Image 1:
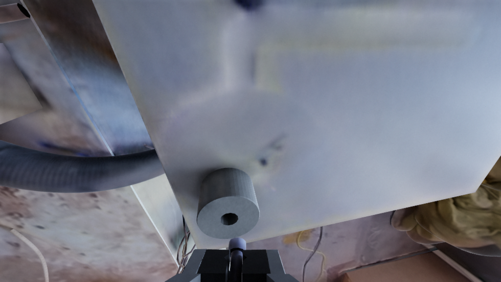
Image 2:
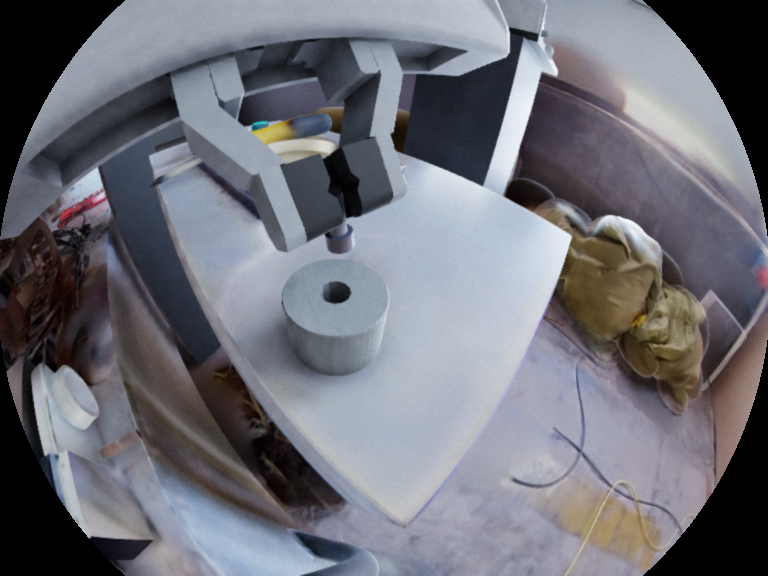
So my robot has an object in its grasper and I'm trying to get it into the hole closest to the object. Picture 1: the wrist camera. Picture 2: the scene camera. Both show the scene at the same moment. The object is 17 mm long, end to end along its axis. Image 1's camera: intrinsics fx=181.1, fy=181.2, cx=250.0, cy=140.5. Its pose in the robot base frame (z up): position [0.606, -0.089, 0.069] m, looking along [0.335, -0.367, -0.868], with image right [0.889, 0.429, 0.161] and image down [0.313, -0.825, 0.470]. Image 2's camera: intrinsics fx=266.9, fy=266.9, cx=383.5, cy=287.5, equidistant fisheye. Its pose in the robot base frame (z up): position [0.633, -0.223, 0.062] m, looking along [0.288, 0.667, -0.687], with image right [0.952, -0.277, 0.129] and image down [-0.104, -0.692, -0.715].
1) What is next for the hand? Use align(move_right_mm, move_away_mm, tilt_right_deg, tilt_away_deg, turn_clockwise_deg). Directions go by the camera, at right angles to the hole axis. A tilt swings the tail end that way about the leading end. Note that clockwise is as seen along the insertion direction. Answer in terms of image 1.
align(-3.1, 2.1, 9, 3, 0)
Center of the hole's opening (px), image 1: x=229, y=219
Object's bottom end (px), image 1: x=237, y=243
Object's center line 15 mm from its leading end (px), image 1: x=235, y=279
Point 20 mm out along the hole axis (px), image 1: x=231, y=257
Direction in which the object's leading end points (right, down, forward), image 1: [-0.01, -0.43, 0.90]
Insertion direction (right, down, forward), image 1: [-0.16, -0.47, 0.87]
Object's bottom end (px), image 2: x=340, y=245
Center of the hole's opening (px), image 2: x=335, y=292
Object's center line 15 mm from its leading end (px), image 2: x=333, y=198
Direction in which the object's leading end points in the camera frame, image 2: [0.02, 0.67, 0.74]
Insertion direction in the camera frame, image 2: [-0.13, 0.71, 0.69]
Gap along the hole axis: 15.4 mm
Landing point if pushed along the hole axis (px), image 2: x=339, y=284
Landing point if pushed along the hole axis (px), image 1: x=234, y=215
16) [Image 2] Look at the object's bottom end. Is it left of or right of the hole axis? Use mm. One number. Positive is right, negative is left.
1.3
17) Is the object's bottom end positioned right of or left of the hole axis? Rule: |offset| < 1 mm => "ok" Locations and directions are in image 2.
Right
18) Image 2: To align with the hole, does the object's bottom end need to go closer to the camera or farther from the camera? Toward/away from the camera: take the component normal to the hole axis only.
Closer
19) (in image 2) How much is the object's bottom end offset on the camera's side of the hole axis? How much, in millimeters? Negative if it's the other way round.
-3.5
